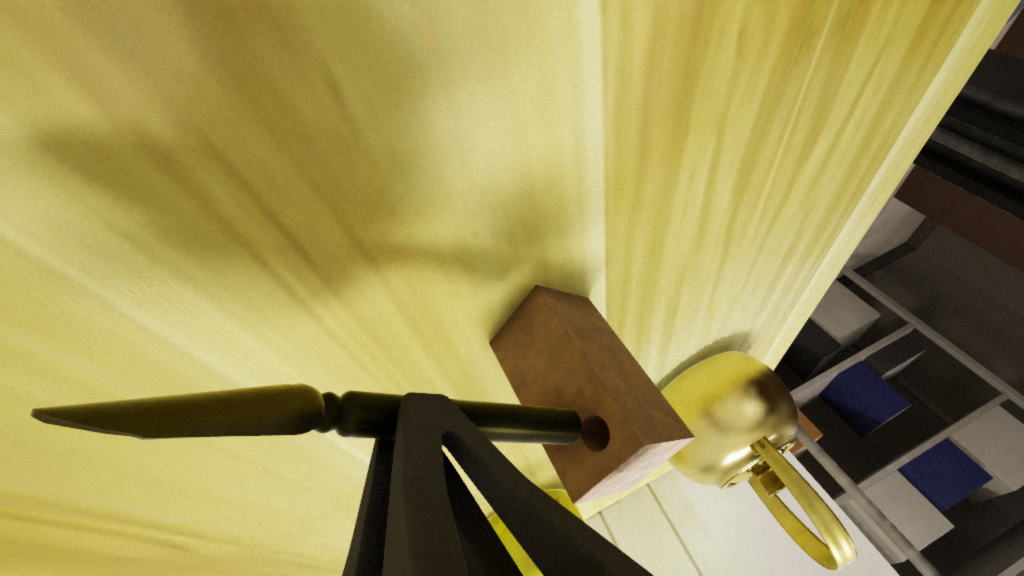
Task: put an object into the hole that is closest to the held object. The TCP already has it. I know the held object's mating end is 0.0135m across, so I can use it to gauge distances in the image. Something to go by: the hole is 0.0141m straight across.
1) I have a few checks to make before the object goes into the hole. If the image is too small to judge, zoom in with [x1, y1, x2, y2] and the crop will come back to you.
[470, 330, 640, 500]
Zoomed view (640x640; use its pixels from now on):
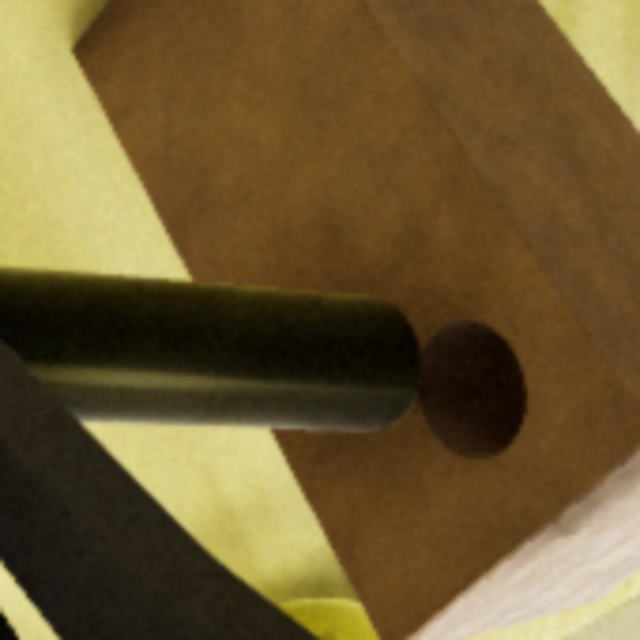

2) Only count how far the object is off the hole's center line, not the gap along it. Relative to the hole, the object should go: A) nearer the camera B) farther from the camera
A

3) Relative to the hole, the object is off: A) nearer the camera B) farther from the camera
B

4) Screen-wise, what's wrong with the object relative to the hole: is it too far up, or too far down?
It's too far up on the screen.

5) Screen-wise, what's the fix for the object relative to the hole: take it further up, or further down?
Take it further down on the screen.
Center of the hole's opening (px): (470, 389)
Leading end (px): (373, 363)
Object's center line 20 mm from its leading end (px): (243, 358)
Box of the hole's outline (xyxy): [416, 319, 526, 459]
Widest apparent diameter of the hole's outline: 141 px
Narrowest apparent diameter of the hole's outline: 108 px
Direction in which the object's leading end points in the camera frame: [0.72, 0.23, 0.66]
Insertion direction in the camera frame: [0.71, 0.16, 0.68]
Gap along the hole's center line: 11.3 mm
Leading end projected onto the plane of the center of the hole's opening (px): (437, 357)
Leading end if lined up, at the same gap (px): (406, 395)
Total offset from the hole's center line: 5.1 mm
